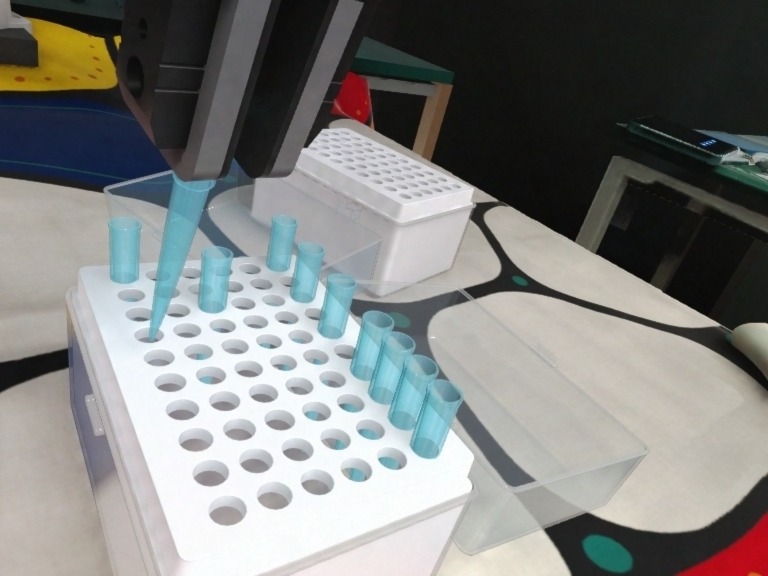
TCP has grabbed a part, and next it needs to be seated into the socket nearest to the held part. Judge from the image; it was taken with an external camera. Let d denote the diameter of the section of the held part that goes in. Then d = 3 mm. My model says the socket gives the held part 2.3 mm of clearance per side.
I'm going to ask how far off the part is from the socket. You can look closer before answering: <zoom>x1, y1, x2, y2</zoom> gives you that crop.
<zoom>80, 220, 260, 400</zoom>
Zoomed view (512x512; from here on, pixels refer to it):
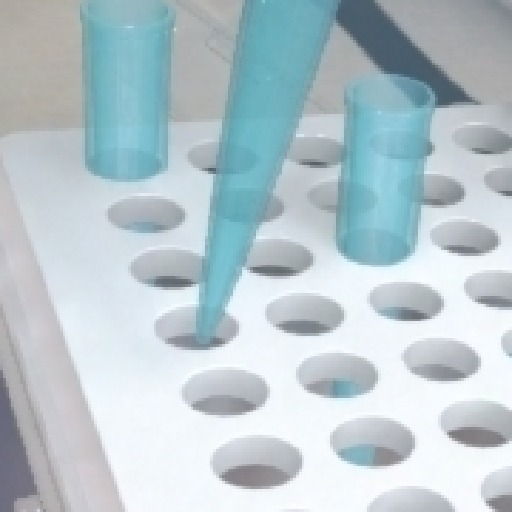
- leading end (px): x=203, y=337
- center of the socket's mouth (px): x=225, y=389
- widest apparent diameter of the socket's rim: 86 px
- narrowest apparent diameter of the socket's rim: 49 px
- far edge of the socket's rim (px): x=227, y=365
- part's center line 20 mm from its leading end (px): x=243, y=186
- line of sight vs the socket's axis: 52 degrees
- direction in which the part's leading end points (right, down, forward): [-0.41, 0.69, 0.60]
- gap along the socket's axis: 6.8 mm
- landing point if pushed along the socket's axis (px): x=199, y=396

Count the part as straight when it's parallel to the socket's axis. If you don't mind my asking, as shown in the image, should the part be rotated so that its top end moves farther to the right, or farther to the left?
Its top end should move 7° farther to the left.

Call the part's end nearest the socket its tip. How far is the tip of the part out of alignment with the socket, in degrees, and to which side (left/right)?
7 degrees, left

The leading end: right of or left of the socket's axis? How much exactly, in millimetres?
left, 2.2 mm

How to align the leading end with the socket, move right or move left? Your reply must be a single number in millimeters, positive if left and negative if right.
-2.2

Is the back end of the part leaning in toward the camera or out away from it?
toward

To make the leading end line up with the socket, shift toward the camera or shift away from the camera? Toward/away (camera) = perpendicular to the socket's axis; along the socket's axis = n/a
away

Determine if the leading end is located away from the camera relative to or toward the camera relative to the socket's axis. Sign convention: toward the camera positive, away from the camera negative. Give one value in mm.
1.1
